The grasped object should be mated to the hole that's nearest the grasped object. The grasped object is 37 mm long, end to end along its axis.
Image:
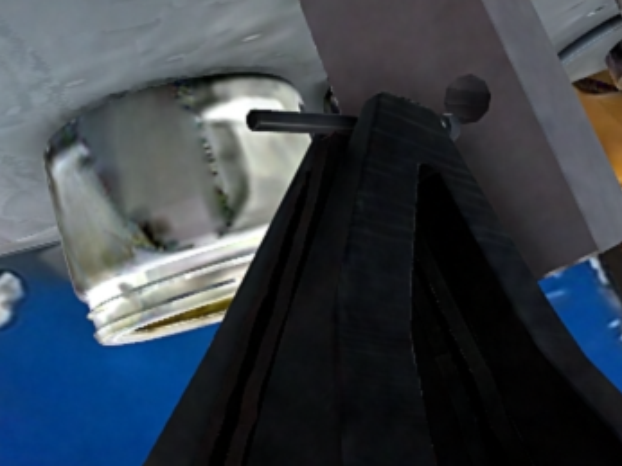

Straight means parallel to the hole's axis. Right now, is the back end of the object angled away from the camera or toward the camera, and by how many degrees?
Away from the camera, 12 degrees
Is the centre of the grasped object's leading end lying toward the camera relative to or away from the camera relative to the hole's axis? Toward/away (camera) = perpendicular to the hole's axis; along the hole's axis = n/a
away
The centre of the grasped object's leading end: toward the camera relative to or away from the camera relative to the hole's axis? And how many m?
0.0012 m away
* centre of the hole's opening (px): (467, 99)
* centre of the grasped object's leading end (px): (450, 128)
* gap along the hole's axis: 0.0024 m
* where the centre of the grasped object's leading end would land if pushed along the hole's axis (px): (457, 128)
